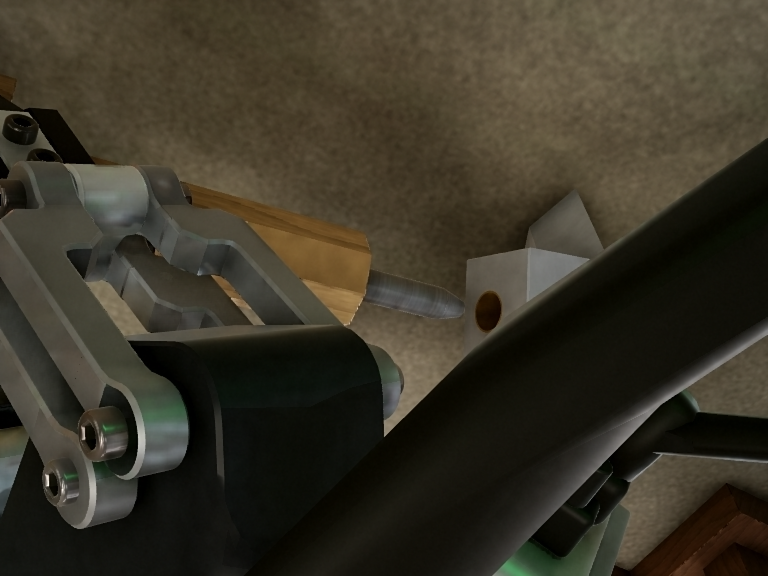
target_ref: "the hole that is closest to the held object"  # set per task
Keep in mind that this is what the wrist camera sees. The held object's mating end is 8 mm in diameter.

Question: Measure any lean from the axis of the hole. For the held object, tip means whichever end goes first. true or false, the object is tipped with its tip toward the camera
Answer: true
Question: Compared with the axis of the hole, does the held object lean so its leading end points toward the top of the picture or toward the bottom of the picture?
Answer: down
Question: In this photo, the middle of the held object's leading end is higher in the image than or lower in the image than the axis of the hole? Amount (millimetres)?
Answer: lower, 0.3 mm
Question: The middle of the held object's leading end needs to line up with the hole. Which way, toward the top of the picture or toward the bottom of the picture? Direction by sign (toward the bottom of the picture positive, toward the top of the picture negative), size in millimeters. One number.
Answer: -0.3
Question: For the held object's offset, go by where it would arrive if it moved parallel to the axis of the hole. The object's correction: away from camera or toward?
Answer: Away from the camera.
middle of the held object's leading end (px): (461, 309)
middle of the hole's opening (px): (488, 311)
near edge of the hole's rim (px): (500, 313)
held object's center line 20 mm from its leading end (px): (389, 290)
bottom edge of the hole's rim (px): (485, 330)
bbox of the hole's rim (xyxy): [476, 292, 500, 330]
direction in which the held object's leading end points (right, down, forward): [0.89, 0.23, 0.39]
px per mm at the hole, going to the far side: 2.4
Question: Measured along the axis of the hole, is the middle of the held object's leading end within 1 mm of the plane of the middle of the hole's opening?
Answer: no
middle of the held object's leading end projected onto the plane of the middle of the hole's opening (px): (502, 314)
